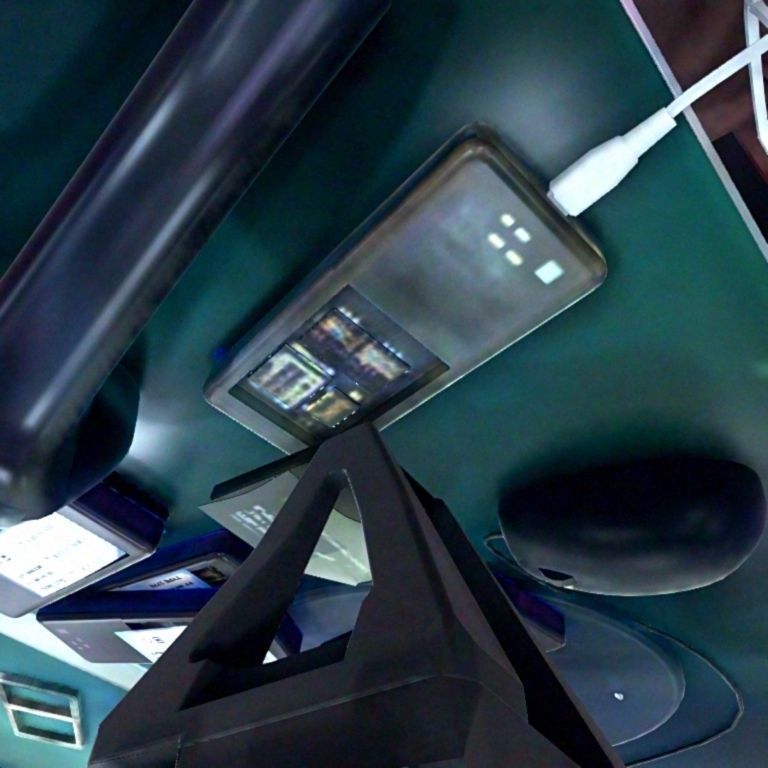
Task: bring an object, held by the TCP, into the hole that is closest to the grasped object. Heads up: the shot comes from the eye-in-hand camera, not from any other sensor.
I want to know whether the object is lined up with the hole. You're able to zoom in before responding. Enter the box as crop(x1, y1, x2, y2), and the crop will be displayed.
crop(60, 240, 450, 630)
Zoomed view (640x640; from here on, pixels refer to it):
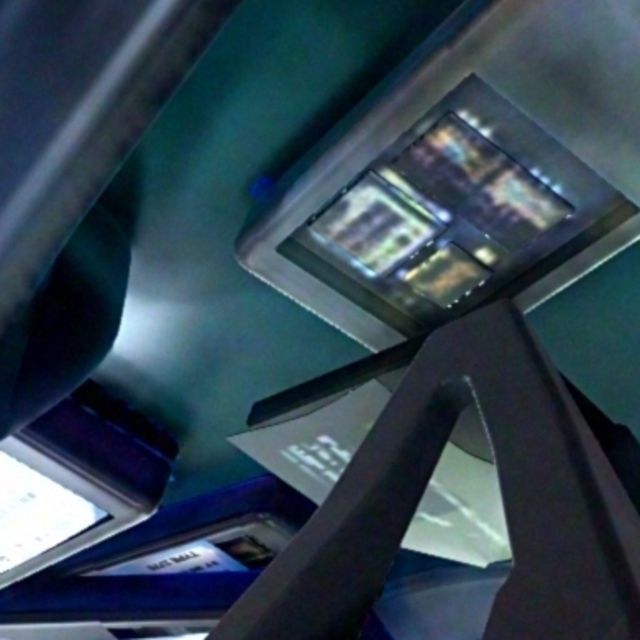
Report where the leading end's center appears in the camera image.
[431, 412]
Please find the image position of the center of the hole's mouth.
[448, 230]
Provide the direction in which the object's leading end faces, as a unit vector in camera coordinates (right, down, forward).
[0.13, -0.70, 0.70]
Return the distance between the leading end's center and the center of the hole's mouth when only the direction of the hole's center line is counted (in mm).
23.0 mm
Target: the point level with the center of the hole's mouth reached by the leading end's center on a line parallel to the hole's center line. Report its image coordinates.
[455, 311]
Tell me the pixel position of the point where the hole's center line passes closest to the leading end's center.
[422, 332]
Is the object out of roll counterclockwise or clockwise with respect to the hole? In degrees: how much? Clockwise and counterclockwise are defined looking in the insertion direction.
clockwise, 11 deg
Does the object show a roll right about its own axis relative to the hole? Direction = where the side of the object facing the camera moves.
yes
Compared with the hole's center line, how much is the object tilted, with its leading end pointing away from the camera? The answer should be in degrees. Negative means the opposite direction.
-2
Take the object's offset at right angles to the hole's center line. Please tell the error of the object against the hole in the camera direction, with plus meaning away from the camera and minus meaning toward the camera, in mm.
+19.6 mm
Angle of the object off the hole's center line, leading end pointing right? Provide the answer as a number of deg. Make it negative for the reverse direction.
0
